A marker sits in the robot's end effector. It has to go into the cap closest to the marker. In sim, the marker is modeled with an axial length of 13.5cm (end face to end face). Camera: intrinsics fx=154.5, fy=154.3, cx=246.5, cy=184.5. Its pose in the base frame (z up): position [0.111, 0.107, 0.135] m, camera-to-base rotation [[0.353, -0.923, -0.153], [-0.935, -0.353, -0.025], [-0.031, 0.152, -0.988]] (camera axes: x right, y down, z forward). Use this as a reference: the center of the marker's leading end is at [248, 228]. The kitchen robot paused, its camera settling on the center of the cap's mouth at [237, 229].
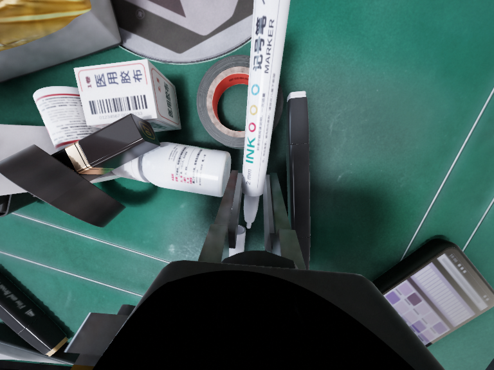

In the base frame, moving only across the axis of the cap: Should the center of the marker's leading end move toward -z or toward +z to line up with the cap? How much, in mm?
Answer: -z, 10 mm
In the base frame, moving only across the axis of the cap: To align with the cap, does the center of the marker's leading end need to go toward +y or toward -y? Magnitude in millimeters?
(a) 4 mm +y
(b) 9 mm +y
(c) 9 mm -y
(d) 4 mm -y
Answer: b
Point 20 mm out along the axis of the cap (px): [238, 207]
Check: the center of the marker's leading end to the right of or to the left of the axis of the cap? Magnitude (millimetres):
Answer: Right, 9 mm
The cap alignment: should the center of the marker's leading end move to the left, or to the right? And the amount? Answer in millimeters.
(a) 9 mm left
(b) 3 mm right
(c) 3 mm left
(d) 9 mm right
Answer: a
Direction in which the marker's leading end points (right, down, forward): [-0.07, 0.89, 0.45]
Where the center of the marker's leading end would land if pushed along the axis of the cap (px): [247, 237]
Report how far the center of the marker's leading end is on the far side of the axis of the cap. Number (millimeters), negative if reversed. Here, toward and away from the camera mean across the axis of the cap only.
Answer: -10
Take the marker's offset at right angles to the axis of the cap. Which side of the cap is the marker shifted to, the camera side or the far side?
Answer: The camera side, 10 mm.
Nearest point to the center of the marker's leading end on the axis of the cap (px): [237, 220]
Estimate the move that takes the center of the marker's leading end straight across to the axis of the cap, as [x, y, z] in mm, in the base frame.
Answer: [-1.3, 9.4, -9.5]
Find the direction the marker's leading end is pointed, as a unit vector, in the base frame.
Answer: [-0.92, -0.26, -0.30]
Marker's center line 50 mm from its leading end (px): [255, 165]
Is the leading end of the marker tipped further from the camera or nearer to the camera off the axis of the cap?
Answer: Further
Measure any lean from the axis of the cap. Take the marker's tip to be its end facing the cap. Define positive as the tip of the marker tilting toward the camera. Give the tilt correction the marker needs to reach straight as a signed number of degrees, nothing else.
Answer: 9
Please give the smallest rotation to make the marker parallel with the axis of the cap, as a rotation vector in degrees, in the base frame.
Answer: [-3, 9, 1]
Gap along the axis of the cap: 8 mm
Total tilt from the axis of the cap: 9°
